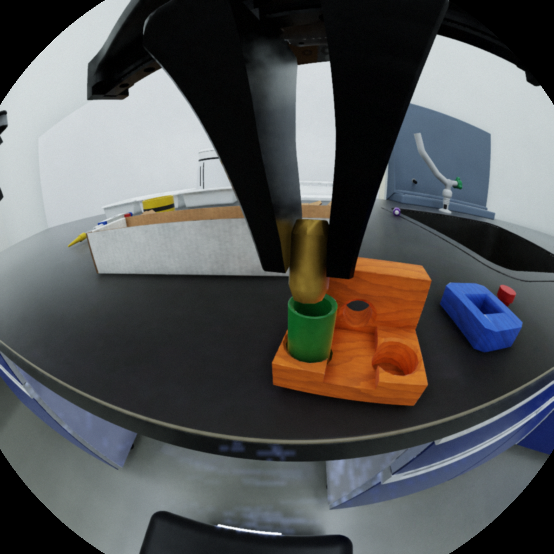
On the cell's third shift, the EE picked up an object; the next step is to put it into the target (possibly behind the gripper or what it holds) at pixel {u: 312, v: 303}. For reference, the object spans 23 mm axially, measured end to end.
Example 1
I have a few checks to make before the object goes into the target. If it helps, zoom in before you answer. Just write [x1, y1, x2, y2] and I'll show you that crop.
[190, 210, 420, 440]
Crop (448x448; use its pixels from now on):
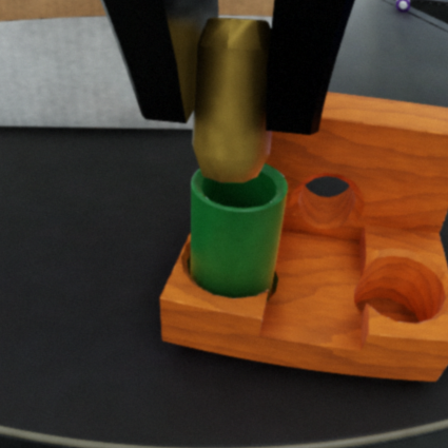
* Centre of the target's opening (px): [239, 181]
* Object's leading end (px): [228, 174]
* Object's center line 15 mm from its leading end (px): [235, 74]
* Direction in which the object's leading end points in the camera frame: [-0.03, 0.97, 0.24]
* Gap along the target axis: 9 mm
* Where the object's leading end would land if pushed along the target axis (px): [225, 221]
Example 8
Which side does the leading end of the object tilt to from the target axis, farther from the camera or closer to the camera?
Closer
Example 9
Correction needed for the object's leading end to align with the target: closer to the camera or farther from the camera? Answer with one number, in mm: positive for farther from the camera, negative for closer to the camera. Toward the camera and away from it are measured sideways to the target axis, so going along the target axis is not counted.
12
